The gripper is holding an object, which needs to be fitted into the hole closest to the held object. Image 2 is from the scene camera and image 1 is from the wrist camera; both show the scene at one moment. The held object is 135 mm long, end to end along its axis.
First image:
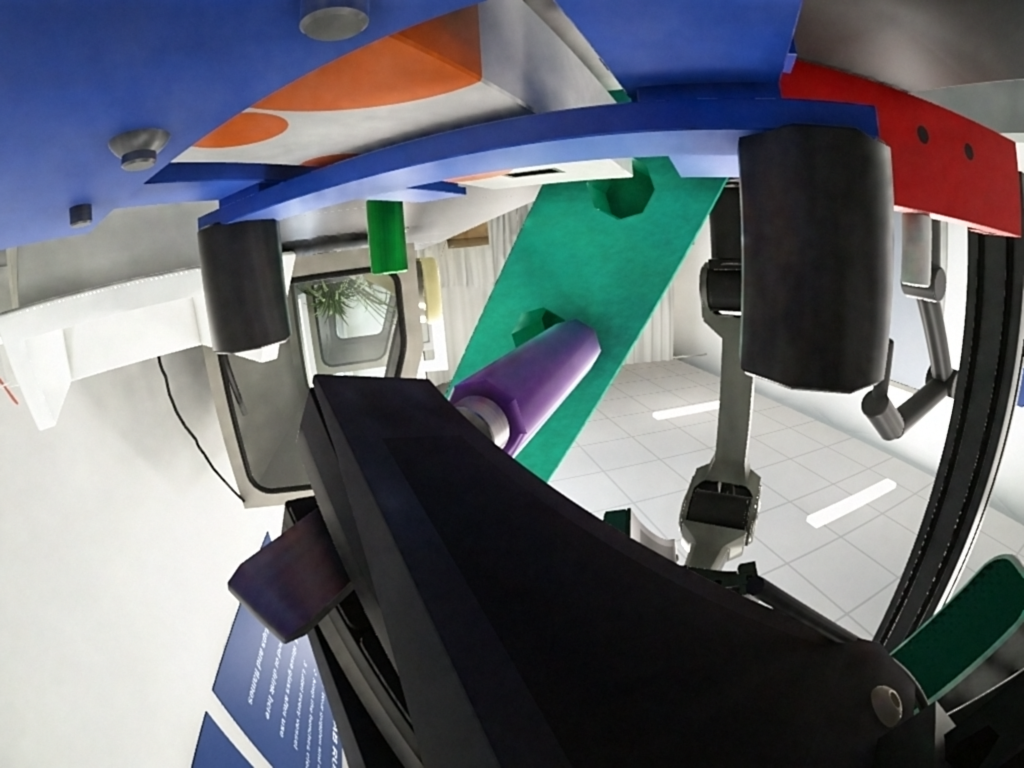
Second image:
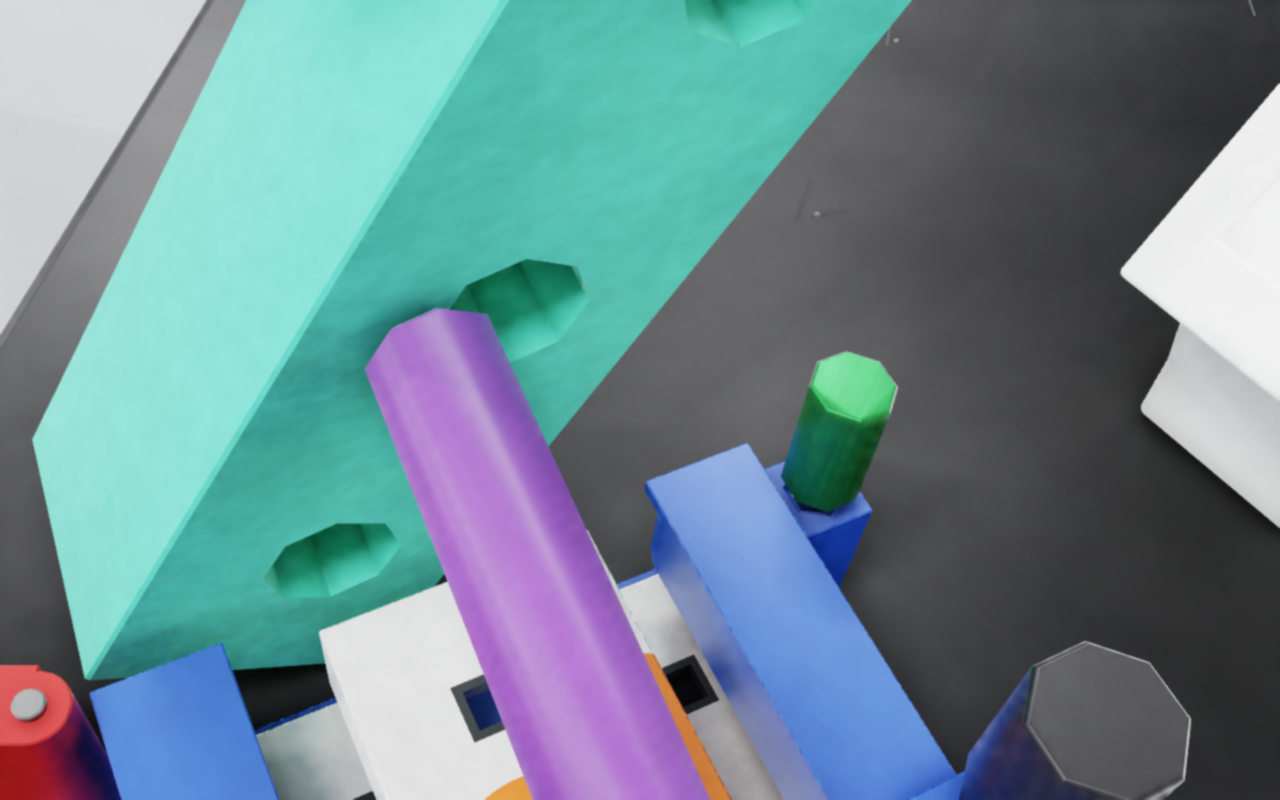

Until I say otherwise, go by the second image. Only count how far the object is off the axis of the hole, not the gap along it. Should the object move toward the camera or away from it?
away
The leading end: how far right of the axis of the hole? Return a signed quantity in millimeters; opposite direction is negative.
-13
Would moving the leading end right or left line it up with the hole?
Right
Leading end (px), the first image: [574, 345]
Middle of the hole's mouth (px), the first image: [540, 338]
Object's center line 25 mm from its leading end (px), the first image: [553, 363]
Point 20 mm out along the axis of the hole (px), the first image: [521, 350]
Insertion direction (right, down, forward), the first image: [0.37, -0.29, 0.88]
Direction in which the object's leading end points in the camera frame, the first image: [0.38, -0.29, 0.88]
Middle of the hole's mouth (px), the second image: [514, 314]
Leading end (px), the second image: [430, 347]
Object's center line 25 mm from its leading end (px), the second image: [492, 493]
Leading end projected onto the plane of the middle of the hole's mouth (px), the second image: [424, 332]
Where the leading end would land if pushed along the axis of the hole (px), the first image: [576, 343]
